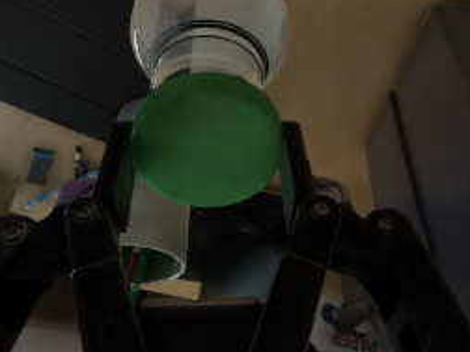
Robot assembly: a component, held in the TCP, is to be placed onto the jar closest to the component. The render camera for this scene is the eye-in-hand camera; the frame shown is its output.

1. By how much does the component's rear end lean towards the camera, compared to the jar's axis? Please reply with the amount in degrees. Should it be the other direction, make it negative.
14

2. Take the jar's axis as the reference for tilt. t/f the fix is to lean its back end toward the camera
false

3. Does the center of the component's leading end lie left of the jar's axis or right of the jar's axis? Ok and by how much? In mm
1.4 mm right

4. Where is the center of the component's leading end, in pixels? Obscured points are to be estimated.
[208, 136]

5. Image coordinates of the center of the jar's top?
[206, 103]

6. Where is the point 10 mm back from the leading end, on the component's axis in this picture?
[207, 152]

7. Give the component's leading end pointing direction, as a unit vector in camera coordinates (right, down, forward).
[-0.03, -0.58, 0.81]

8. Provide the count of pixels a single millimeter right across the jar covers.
2.3

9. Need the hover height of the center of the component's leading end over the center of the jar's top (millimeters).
20.2

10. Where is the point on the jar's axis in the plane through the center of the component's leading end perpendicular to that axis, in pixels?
[204, 140]

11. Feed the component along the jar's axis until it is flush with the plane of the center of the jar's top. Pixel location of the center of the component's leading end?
[210, 99]

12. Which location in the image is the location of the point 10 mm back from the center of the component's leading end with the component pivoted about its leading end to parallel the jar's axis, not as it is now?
[207, 156]
